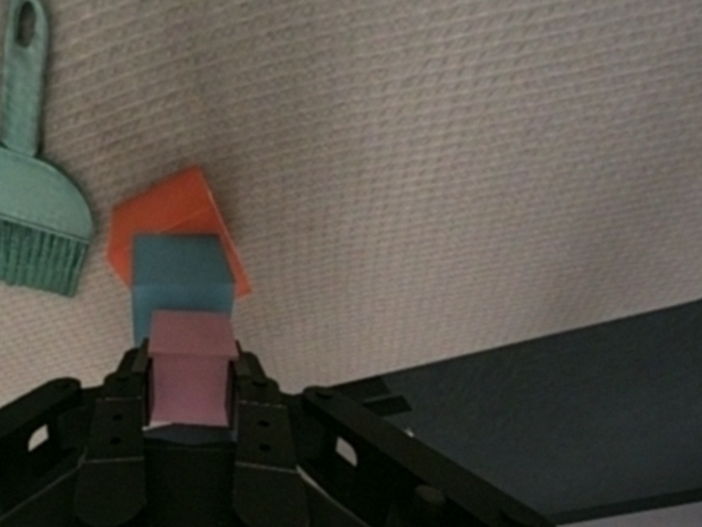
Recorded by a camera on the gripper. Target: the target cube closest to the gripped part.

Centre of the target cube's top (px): (181, 323)
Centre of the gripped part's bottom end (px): (190, 343)
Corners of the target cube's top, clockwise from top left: (129, 285), (237, 282), (224, 355), (134, 358)
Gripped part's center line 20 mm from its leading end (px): (189, 368)
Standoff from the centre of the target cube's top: 15.0 mm
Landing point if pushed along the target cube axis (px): (186, 322)
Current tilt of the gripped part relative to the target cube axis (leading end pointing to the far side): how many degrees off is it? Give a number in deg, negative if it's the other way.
15
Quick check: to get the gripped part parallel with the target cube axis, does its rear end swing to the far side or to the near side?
Far side
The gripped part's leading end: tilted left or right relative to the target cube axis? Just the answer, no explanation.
Right
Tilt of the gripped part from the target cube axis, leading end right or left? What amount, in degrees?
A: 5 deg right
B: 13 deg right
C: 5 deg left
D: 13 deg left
A
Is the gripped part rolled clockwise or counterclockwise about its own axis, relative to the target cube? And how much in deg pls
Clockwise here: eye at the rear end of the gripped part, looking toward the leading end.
1 deg counterclockwise
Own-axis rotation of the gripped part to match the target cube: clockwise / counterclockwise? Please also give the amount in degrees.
1 deg clockwise
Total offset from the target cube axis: 2.6 mm
